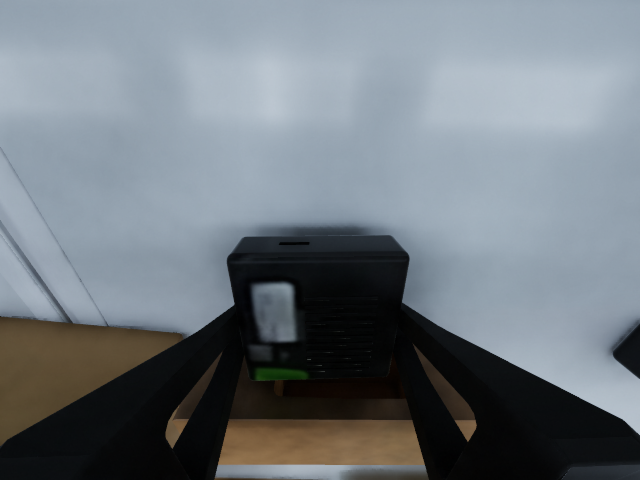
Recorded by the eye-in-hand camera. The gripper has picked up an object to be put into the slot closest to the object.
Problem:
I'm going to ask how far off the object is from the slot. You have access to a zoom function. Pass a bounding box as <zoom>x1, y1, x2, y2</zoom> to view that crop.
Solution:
<zoom>160, 120, 520, 480</zoom>
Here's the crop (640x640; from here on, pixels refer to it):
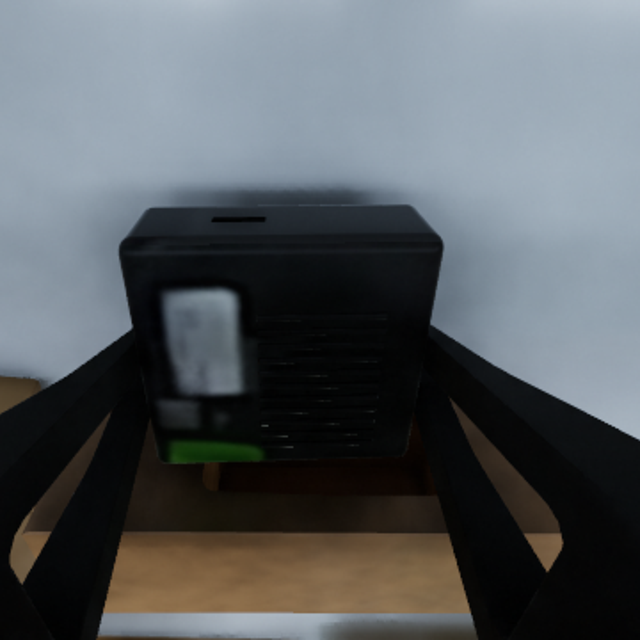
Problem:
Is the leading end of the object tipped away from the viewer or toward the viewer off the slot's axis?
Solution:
toward
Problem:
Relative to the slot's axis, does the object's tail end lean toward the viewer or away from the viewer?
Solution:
away
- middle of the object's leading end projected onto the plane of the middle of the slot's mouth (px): (282, 438)
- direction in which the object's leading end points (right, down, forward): [0.00, 0.92, 0.40]
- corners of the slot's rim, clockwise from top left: (214, 401), (440, 403), (476, 496), (199, 494)
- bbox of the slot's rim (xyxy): [199, 401, 476, 496]
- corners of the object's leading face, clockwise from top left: (175, 404), (386, 399), (406, 460), (158, 467)
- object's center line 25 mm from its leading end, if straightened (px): (284, 373)
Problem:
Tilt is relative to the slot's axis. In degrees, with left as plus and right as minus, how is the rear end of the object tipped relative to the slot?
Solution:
+1.9°
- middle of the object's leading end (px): (282, 430)
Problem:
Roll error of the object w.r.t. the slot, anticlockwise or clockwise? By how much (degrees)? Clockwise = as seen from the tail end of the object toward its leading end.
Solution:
1.2 degrees anticlockwise
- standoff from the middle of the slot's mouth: 4.2 mm
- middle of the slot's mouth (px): (332, 444)
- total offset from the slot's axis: 15.6 mm
